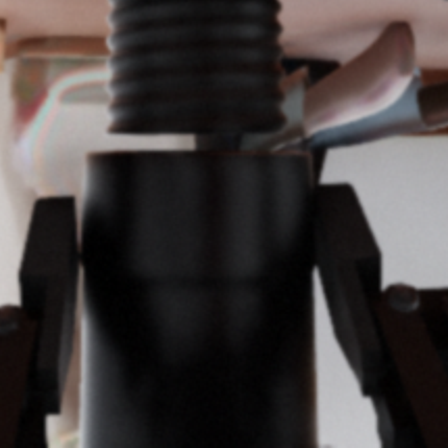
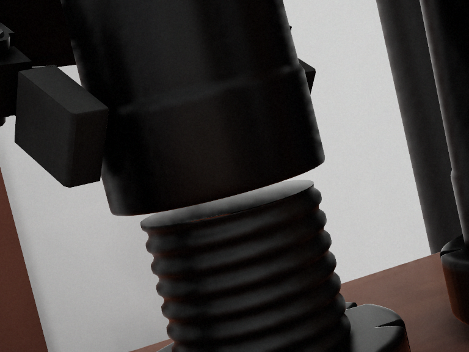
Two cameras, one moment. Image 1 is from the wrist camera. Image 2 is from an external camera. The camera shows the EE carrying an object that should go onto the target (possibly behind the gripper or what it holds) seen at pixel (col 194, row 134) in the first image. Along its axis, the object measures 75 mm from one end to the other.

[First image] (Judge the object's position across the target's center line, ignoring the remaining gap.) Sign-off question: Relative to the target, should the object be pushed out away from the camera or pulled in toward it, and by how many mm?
Out away from the camera, 2 mm
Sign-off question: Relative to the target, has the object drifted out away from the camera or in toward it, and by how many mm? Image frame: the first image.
In toward the camera, 2 mm
